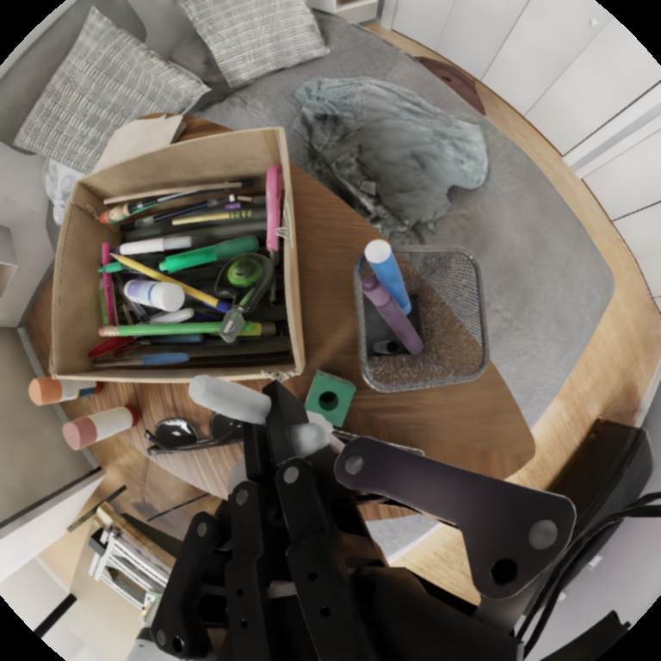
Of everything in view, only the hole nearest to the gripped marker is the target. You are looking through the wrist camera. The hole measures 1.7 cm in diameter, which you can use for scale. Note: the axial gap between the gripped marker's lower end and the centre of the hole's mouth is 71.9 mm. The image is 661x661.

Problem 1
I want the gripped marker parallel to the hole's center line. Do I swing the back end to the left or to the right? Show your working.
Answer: Leading end at (332, 429)
50 mm back along its center line: (293, 419)
If it were straight, that would be at (337, 460)
The difference has a component of 44.2 px to the left
At about 2.28 px/mm, that's 44.2 / 2.28 = 19.4 mm
Its back end leans asin(19.4 / 50) = 23° that way, so its leading end points to the right
So: Right
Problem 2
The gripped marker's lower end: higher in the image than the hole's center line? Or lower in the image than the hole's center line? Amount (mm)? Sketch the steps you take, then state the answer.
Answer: Leading end at (332, 429), hole at (328, 401)
Gap along the axis ≈ 71.9 mm
Pushed straight in, it lands at (327, 406)
Its miss has a component of 5.6 px toward the bottom of the picture
Scale that way ≈ 1.16 px/mm
Offset = 5.6 / 1.16 = 4.8 mm
So: Lower, 4.8 mm
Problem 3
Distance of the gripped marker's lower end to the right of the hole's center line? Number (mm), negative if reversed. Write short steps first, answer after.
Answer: Leading end at (332, 429), hole at (328, 401)
Gap along the axis ≈ 71.9 mm
Pushed straight in, it lands at (327, 406)
Its miss has a component of 0.6 px to the left
Scale that way ≈ 1.19 px/mm
Offset = 0.6 / 1.19 = 0.5 mm
So: -0.5
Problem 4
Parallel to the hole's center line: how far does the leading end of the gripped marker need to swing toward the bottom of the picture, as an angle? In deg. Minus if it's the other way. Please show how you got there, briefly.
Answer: Leading end at (332, 429)
50 mm back along its center line: (293, 419)
If it were straight, that would be at (337, 460)
The difference has a component of 36.4 px toward the top of the picture
At about 2.12 px/mm, that's 36.4 / 2.12 = 17.2 mm
Its back end leans asin(17.2 / 50) = 20° that way, so its leading end points toward the bottom of the picture
So: -20
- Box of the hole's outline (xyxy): [318, 391, 338, 410]
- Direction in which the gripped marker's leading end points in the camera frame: [0.35, 0.40, 0.85]
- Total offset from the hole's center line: 4.8 mm
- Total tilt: 31 deg
